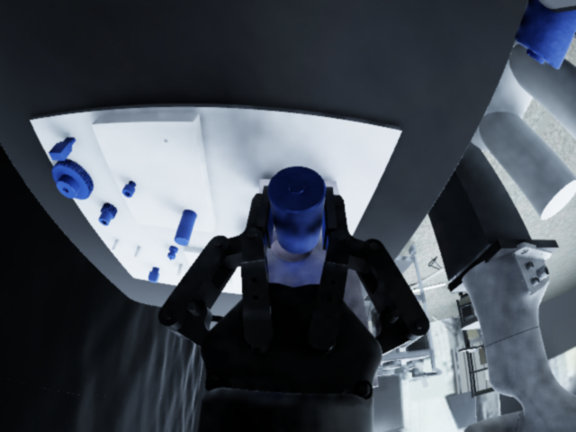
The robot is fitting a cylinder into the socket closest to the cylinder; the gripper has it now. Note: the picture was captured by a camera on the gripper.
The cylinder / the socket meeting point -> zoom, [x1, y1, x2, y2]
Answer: [230, 150, 370, 290]
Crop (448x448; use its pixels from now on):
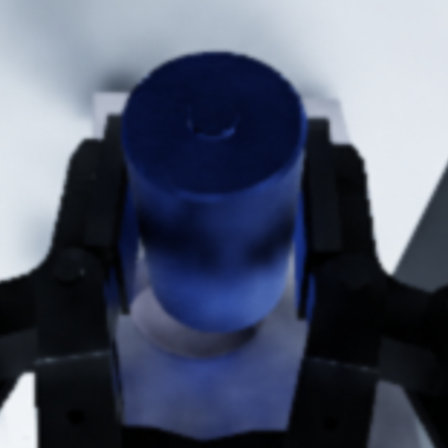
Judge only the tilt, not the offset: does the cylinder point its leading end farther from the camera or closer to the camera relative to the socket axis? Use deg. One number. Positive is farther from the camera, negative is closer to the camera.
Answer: 9.8
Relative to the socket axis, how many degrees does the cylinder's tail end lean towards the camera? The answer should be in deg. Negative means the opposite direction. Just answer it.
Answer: 9.8
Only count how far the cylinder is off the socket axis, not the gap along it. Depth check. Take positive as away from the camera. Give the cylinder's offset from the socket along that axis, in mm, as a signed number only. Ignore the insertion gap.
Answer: +4.7
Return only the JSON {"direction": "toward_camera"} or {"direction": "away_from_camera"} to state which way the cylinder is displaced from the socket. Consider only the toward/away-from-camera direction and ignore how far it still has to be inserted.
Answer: {"direction": "away_from_camera"}
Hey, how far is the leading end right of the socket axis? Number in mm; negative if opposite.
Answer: 3.5
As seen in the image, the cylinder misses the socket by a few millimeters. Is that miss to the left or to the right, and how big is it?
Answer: To the right, 3.5 mm
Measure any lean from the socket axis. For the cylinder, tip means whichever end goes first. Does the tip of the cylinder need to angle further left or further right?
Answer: Further left
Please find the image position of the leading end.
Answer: [218, 269]
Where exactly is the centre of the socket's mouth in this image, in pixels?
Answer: [197, 295]
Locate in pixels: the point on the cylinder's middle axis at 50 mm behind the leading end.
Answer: [214, 150]
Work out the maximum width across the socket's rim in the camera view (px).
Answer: 141 px
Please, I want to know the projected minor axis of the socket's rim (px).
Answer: 118 px
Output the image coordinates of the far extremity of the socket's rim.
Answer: [209, 240]
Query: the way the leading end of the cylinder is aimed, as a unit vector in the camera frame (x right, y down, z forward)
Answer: [0.05, 0.50, 0.87]
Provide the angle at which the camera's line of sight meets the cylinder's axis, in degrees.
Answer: 25.9°
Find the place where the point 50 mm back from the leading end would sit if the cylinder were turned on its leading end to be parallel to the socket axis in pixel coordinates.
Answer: [251, 121]
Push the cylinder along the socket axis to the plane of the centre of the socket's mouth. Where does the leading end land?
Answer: [215, 282]
